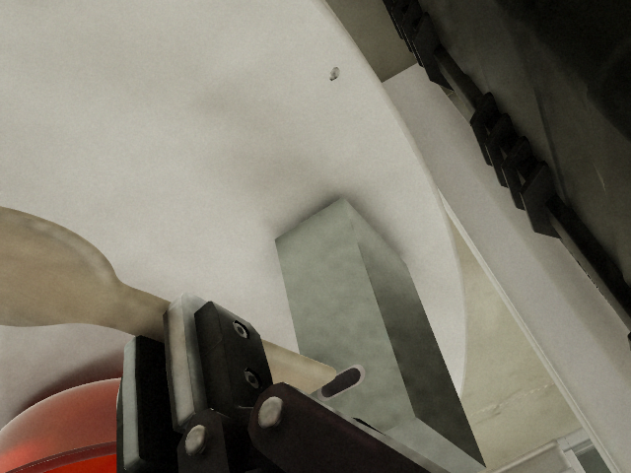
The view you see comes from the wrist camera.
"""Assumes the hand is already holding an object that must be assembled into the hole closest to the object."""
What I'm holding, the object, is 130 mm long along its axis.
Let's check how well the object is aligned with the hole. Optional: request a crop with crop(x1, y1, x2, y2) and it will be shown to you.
crop(250, 320, 390, 460)
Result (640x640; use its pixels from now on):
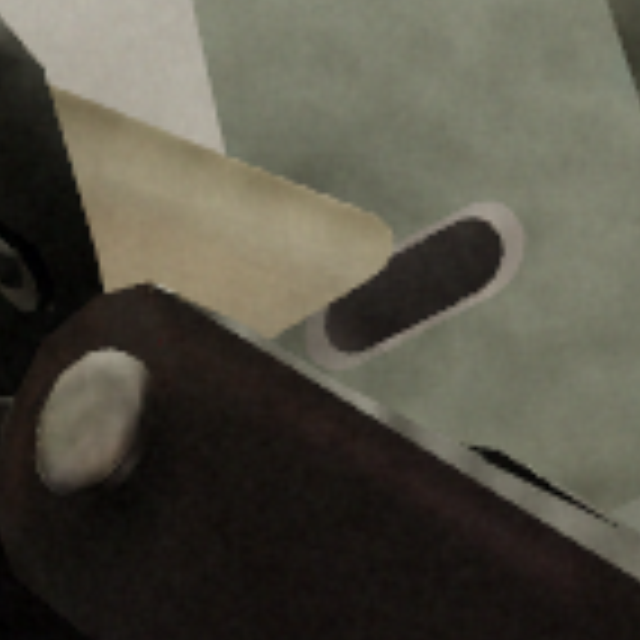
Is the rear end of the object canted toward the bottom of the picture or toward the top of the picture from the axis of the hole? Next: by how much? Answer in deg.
8.4° down
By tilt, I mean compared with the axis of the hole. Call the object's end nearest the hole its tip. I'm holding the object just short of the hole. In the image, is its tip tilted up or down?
Up
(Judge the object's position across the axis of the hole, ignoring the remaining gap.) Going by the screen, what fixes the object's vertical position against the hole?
Bring it higher
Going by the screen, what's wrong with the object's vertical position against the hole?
It's low
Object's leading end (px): [319, 283]
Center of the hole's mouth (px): [412, 285]
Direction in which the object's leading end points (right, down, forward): [0.59, 0.37, 0.71]
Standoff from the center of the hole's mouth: 1.0 cm
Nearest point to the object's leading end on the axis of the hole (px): [340, 236]
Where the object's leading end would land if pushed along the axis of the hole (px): [392, 331]
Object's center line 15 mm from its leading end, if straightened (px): [196, 201]
